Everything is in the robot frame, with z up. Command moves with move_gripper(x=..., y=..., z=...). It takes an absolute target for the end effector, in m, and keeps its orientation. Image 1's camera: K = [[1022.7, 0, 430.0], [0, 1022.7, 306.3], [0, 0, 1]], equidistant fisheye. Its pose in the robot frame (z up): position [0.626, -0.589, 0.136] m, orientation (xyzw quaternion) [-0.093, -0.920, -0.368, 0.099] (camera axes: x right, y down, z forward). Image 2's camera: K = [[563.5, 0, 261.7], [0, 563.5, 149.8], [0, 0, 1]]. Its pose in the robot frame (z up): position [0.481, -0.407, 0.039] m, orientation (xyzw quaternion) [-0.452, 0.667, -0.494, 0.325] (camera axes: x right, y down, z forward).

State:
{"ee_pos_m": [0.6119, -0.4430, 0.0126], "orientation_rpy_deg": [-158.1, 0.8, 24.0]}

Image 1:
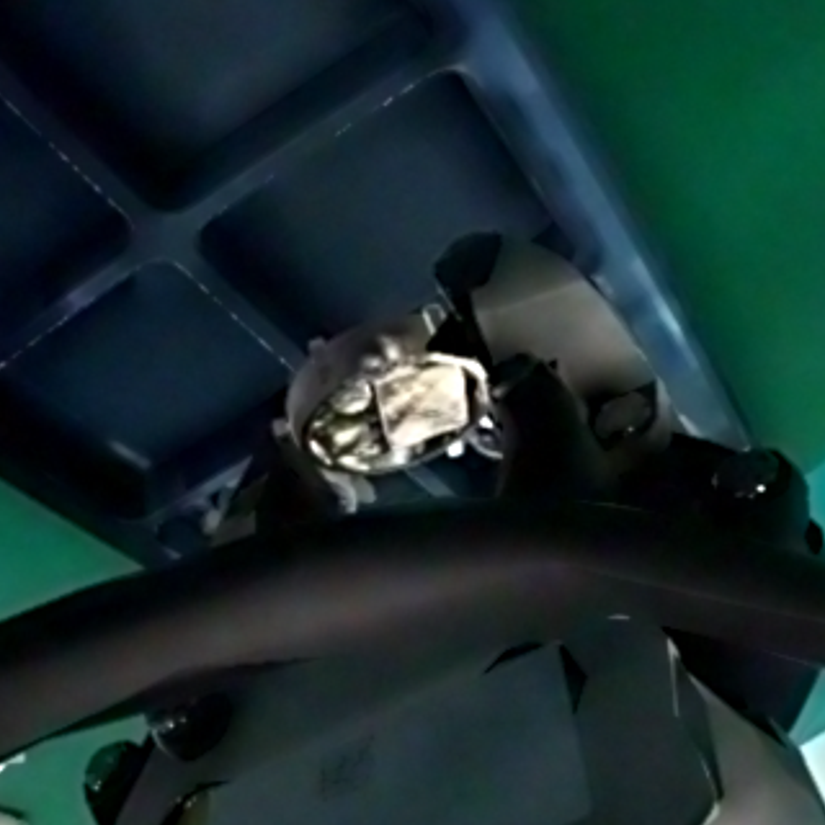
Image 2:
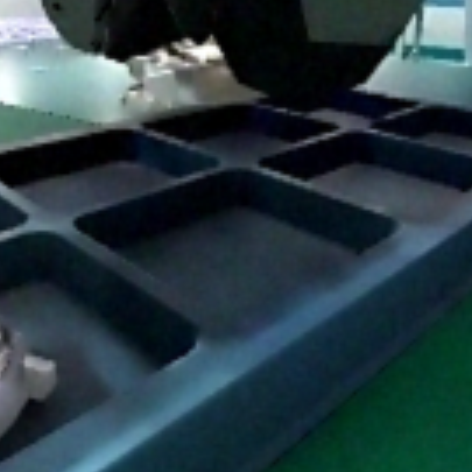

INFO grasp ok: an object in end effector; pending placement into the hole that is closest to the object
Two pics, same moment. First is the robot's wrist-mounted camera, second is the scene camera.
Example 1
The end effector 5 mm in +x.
move_gripper(x=0.6169, y=-0.4430, z=0.0126)
